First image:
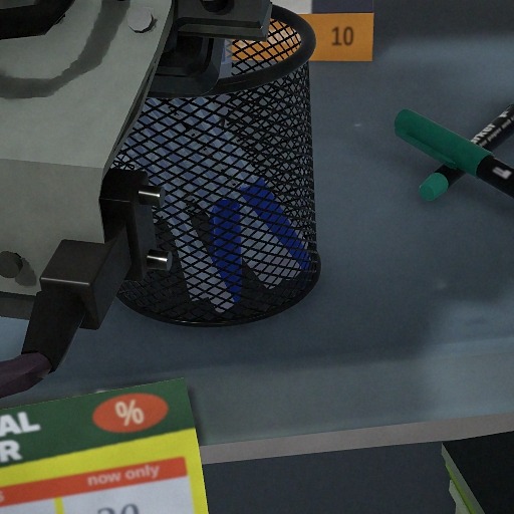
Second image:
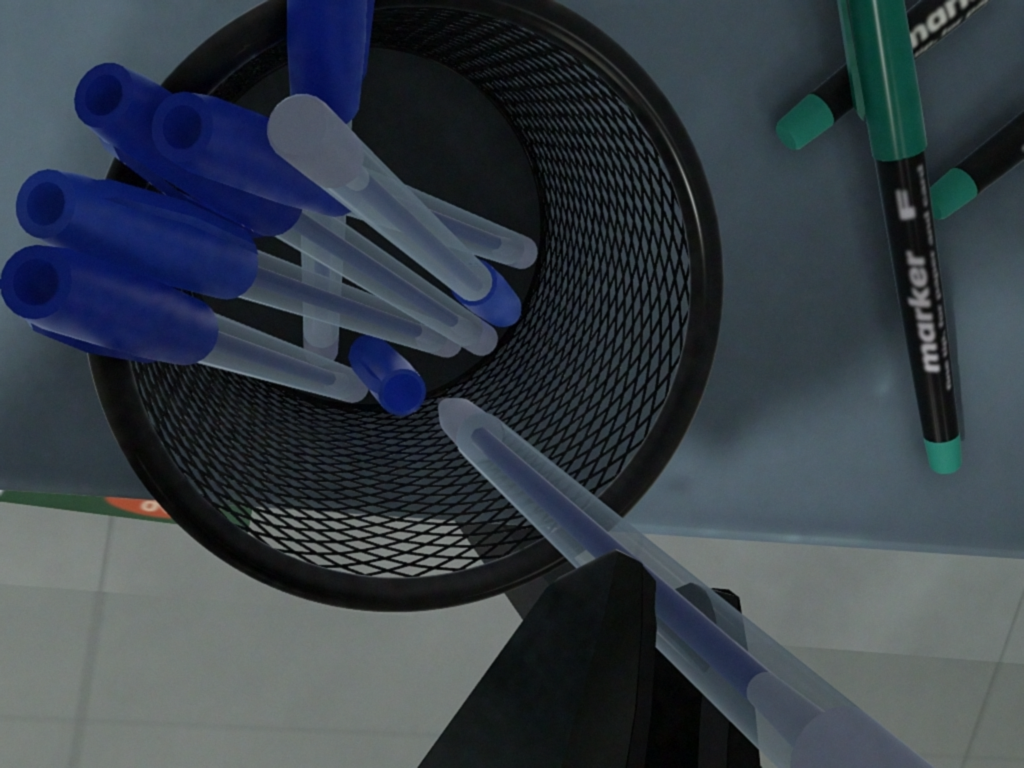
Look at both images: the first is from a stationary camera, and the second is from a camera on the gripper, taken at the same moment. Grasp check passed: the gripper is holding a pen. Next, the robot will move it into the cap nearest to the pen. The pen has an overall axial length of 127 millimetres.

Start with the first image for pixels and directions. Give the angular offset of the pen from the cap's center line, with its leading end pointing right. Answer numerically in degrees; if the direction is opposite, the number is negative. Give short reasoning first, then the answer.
Leading end at (222, 130)
20 mm back along its center line: (221, 74)
If it were straight, that would be at (220, 75)
The difference has a component of 1.1 px right
At about 2.98 px/mm, that's 1.1 / 2.98 = 0.4 mm
Its tail end leans asin(0.4 / 20) = 1° that way, so its leading end points left
So: -1
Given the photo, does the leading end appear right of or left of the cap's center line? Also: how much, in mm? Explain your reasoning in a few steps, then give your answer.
Leading end at (222, 130), cap at (226, 204)
Gap along the axis ≈ 26.3 mm
Pushed straight in, it lands at (225, 197)
Its miss has a component of 1.2 px left
Scale that way ≈ 2.83 px/mm
Offset = 1.2 / 2.83 = 0.4 mm
So: left, 0.4 mm
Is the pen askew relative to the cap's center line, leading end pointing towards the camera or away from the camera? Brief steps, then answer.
Leading end at (222, 130)
20 mm back along its center line: (221, 74)
If it were straight, that would be at (220, 75)
The difference has a component of 0.6 px away from the camera
At about 1.12 px/mm, that's 0.6 / 1.12 = 0.5 mm
Its tail end leans asin(0.5 / 20) = 1° that way, so its leading end points towards the camera
So: towards
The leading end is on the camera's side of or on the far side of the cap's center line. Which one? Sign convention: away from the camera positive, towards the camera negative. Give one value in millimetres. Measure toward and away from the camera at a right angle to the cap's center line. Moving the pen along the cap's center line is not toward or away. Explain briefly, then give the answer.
The first image: leading end at (222, 130), cap at (226, 204)
The second image: leading end at (438, 399), cap at (402, 392)
Let g be the gap along the axis, d the offset away from the first image's camera, and s the offset to the right in the first image
s ≈ -0.4 mm
In the first image it looks 25.7 mm out along the axis: 0.88 g + 0.47 d = 25.7
In the second image it looks 4.0 mm across the axis (right is positive): 0.79 d + 0.61 s = 4.0
Solving: g = 26.3 mm, d = 5.4 mm
So: +5.4
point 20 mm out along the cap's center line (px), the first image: (224, 153)
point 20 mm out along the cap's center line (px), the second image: (424, 420)
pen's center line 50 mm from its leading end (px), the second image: (536, 487)
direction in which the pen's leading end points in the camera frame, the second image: [-0.31, -0.21, 0.93]
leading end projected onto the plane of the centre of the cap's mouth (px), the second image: (407, 365)
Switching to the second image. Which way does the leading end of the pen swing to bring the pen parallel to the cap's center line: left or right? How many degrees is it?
right, 1°
